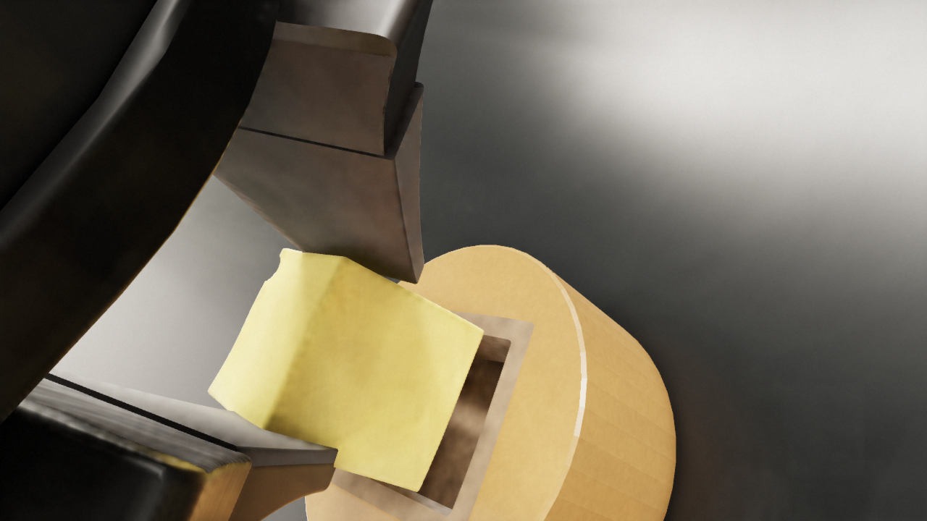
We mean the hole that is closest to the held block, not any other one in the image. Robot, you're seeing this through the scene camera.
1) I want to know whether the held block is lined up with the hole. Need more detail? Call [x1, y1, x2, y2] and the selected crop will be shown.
[140, 111, 550, 521]
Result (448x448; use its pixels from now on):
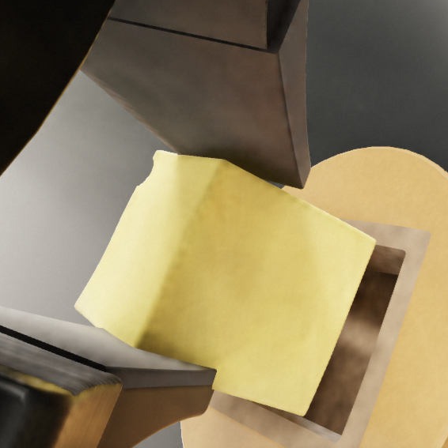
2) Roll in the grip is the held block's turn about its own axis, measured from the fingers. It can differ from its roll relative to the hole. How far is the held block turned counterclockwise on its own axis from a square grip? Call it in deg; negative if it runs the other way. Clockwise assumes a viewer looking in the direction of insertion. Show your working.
Across its leading end, its midline runs from (260, 388) to (329, 227)
Square in the fingers, that would run from (265, 390) to (324, 226)
So it's rolled about 6° clockwise
Final answer: -6
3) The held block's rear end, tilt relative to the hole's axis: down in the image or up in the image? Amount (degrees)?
Down, 2 deg
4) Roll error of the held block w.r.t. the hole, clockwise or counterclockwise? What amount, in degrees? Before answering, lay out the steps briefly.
Across its leading end, its midline runs from (260, 388) to (329, 227)
Matched to the hole, that would run from (264, 390) to (325, 226)
So it's rolled about 5° clockwise
Final answer: Clockwise, 5 deg
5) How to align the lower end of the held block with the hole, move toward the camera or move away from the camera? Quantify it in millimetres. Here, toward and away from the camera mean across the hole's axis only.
Toward, 1.2 mm
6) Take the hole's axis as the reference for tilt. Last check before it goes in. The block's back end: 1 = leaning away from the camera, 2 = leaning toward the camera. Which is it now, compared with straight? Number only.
1
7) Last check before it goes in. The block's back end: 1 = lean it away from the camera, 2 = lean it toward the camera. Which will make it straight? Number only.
2
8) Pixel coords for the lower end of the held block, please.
(296, 305)
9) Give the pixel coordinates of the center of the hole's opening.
(310, 322)
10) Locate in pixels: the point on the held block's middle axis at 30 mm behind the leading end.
(164, 249)
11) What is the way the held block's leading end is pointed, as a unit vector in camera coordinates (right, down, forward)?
[0.72, 0.44, 0.53]
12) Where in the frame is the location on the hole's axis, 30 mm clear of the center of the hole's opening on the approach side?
(192, 267)
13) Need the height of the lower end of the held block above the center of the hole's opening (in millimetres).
4.2 mm
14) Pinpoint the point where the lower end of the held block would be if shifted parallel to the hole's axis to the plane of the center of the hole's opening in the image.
(310, 312)
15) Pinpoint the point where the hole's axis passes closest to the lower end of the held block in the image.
(295, 316)
